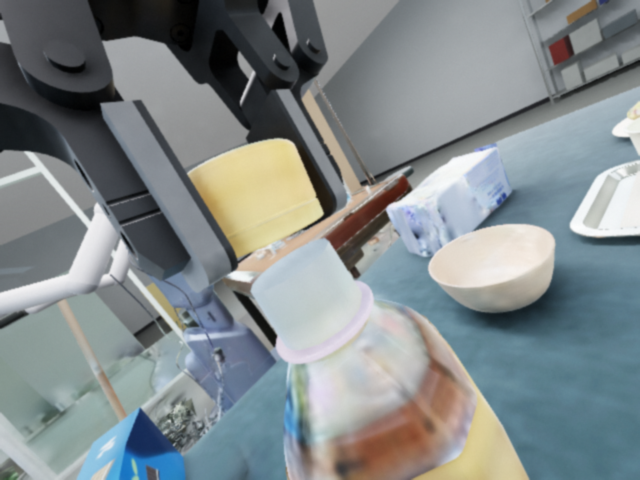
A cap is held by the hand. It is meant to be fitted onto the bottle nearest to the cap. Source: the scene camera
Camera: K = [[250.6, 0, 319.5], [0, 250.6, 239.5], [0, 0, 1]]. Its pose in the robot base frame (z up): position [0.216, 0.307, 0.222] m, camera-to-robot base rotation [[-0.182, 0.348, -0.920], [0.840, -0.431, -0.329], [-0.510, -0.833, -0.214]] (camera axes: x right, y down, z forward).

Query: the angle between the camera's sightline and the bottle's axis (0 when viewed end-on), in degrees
77°
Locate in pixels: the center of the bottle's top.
[289, 263]
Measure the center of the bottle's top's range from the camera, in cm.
7.5 cm
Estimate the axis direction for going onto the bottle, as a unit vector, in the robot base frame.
[0.00, 0.00, -1.00]
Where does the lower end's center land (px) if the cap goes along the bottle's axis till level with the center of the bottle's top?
[290, 265]
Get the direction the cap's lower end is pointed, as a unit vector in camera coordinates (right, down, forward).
[0.39, 0.90, 0.18]
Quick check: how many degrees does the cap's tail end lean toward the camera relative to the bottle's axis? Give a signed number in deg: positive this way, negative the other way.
-1
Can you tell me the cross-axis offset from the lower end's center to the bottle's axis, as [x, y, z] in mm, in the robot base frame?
[-2.5, -1.1, 0.0]
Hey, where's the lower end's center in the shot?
[270, 236]
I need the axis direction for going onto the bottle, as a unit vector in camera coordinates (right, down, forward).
[0.51, 0.83, 0.21]
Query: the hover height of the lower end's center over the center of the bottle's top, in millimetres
10 mm
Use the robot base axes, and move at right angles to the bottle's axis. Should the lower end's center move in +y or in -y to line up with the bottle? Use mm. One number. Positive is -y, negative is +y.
1
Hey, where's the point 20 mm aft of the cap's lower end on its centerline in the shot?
[238, 168]
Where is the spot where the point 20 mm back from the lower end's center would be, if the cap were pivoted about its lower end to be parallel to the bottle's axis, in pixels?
[228, 172]
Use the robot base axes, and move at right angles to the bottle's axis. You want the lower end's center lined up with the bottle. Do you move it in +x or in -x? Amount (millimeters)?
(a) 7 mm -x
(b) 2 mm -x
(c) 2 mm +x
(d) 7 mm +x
b
